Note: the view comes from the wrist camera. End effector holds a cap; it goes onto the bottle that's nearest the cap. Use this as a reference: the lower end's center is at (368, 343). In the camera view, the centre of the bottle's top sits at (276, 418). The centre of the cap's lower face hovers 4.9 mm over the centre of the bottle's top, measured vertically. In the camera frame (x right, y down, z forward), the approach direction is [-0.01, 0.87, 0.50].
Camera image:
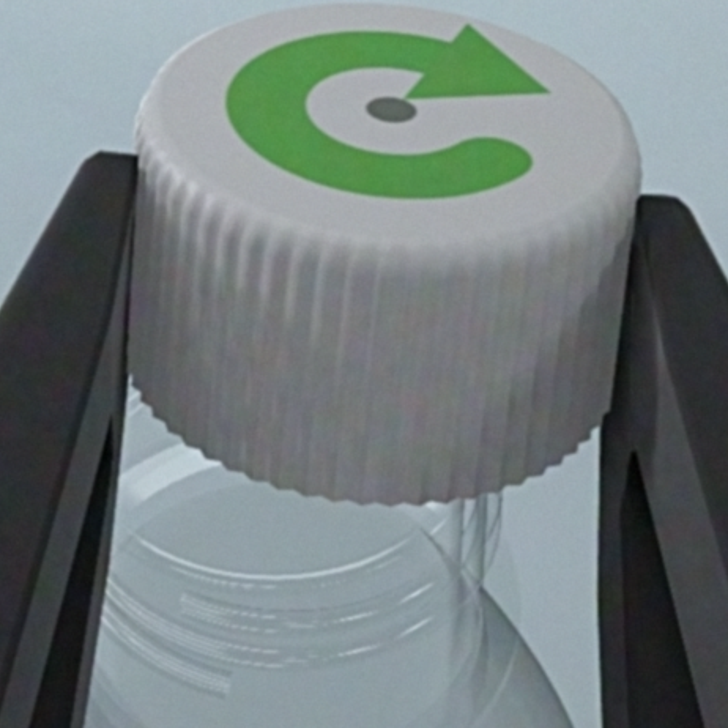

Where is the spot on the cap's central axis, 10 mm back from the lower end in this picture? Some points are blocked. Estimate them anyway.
(382, 208)
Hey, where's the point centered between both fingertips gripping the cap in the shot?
(379, 235)
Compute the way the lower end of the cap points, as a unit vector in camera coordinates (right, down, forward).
[-0.08, 0.93, 0.35]
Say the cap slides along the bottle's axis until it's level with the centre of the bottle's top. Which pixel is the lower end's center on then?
(368, 400)
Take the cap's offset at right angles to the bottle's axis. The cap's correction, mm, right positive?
-6 mm
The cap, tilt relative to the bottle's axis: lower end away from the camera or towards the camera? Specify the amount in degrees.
9 degrees towards
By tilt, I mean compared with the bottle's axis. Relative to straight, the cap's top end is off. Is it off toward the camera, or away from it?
away
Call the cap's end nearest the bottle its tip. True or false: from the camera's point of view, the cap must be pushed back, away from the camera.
False
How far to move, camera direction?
2 mm toward the camera.
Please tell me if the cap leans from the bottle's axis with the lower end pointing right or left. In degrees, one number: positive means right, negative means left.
-4
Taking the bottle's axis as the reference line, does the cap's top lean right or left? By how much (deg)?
4 degrees right
